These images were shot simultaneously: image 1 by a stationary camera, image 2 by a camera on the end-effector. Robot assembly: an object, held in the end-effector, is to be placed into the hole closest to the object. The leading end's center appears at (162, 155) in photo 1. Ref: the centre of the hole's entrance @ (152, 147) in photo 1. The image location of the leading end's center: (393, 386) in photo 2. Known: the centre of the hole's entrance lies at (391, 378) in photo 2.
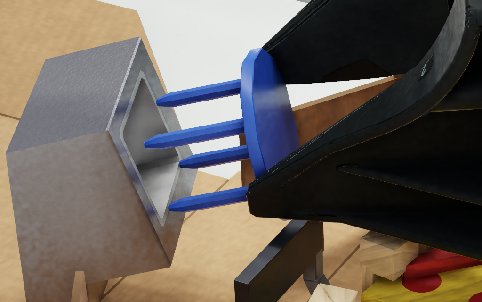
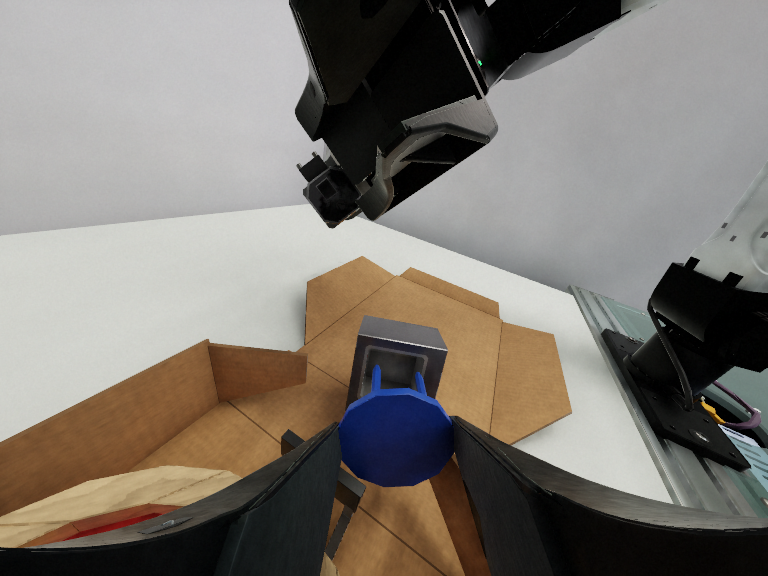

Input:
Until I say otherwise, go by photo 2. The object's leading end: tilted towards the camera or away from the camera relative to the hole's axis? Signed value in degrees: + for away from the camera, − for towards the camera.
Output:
-4
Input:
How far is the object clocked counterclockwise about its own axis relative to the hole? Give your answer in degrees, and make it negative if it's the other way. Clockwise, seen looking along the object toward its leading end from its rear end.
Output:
-1
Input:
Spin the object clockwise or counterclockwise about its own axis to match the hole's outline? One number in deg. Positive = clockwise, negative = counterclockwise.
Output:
-1
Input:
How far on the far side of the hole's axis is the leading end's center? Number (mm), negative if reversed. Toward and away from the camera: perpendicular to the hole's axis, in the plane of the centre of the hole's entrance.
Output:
4.8
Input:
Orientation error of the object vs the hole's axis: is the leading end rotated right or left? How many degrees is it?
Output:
Left, 1 deg
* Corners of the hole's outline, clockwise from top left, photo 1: (142, 75), (180, 159), (161, 221), (121, 135)
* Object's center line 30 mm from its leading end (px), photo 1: (253, 137)
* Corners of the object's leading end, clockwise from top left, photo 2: (375, 363), (420, 371), (410, 408), (367, 401)
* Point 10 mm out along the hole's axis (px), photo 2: (391, 388)
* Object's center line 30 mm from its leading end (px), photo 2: (395, 428)
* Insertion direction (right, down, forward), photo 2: [0.03, -0.21, 0.98]
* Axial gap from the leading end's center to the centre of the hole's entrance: 1.5 mm
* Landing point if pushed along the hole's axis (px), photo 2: (393, 385)
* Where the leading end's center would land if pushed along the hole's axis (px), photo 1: (158, 155)
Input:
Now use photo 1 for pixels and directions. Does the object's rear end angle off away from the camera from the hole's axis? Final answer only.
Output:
Yes
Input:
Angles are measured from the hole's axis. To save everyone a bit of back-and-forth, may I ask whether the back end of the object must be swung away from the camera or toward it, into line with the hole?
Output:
Toward
